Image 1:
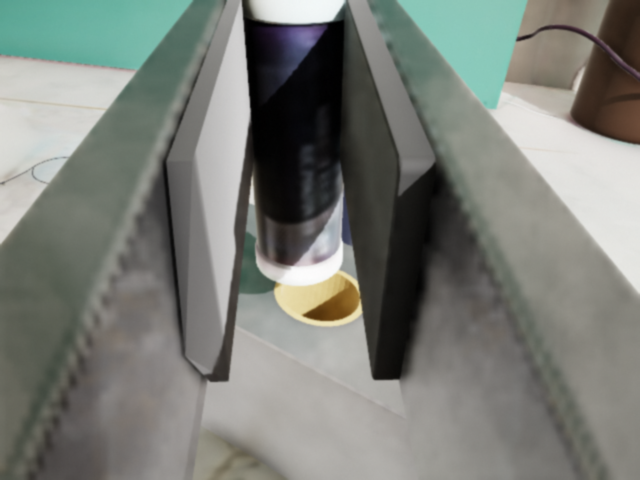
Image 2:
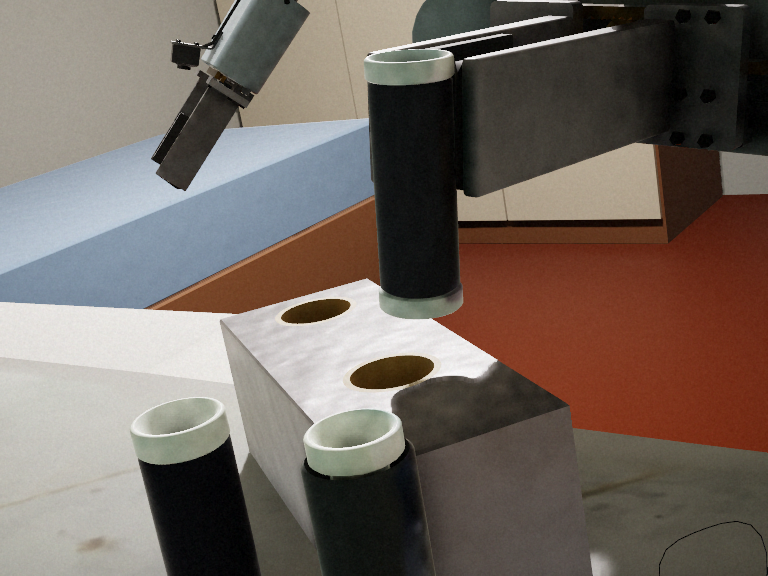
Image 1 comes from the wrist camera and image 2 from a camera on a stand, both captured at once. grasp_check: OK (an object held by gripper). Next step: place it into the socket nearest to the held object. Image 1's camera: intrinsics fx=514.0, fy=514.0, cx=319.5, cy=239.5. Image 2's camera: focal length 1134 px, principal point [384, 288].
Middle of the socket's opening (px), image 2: [391, 371]
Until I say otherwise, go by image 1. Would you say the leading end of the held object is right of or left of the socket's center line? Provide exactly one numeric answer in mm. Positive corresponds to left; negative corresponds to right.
6.3
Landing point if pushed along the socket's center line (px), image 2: [431, 364]
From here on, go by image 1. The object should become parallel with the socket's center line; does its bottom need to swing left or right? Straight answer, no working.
Left
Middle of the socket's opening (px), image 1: [320, 293]
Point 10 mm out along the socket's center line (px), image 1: [326, 262]
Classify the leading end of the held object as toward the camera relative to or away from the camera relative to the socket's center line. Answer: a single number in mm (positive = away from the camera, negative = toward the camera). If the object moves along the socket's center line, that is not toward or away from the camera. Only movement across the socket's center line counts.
-7.1
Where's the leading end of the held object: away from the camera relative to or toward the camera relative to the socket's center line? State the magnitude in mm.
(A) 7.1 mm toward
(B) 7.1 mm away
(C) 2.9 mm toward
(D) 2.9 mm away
A
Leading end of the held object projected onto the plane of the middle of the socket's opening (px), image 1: [292, 308]
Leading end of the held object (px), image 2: [421, 304]
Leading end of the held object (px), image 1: [299, 258]
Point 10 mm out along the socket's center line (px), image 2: [384, 332]
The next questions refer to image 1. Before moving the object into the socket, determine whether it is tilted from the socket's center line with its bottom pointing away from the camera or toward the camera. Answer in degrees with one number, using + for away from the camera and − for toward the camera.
3
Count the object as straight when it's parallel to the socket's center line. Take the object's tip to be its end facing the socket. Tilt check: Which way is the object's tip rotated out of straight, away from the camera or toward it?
The tip is rotated 3° away from the camera.
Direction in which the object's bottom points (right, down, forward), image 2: [0.06, 0.94, 0.34]
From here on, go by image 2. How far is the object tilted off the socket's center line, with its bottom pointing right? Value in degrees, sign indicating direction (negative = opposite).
-6
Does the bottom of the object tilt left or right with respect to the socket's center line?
Left
